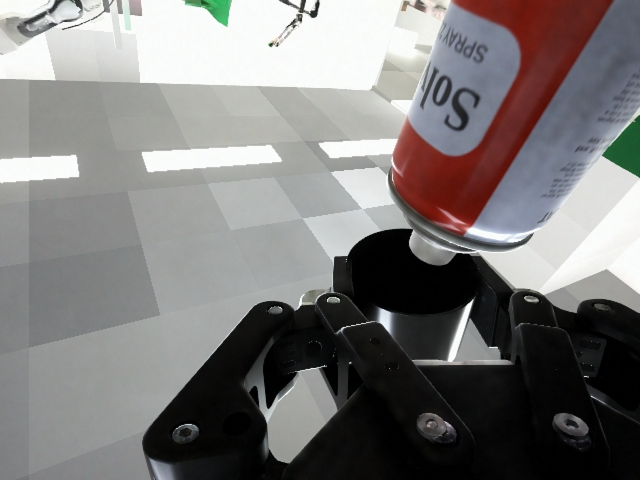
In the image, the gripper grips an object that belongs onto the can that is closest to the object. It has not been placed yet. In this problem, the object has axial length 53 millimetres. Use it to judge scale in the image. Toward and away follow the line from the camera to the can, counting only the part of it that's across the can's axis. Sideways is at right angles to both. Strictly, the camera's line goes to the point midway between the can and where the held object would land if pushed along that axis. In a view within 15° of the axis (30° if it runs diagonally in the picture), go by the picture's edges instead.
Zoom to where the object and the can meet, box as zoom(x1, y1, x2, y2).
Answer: zoom(290, 210, 510, 430)
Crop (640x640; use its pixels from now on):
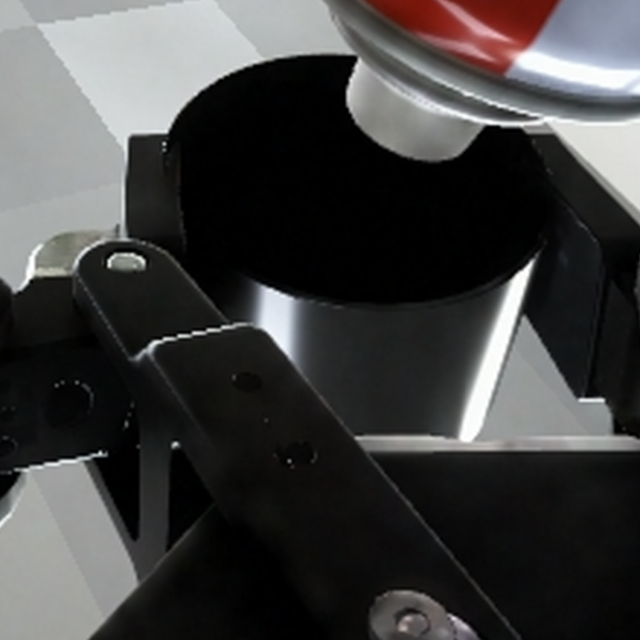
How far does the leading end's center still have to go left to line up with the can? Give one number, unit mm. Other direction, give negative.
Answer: -3.2
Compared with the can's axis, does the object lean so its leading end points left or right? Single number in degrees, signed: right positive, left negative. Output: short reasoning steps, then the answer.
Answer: Leading end at (352, 163)
30 mm back along its center line: (331, 309)
If it were straight, that would be at (281, 296)
The difference has a component of 50.0 px right
At about 6.68 px/mm, that's 50.0 / 6.68 = 7.5 mm
Its tail end leans asin(7.5 / 30) = 14° that way, so its leading end points left
Answer: -14
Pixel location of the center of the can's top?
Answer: (405, 118)
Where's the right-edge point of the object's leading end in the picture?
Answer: (551, 225)
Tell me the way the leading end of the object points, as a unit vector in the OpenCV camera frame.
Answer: [-0.03, -0.80, -0.60]
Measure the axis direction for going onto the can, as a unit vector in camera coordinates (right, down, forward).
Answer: [0.21, -0.73, -0.64]
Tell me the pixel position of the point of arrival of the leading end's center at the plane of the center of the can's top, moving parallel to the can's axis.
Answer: (385, 103)
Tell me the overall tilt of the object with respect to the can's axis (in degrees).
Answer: 15
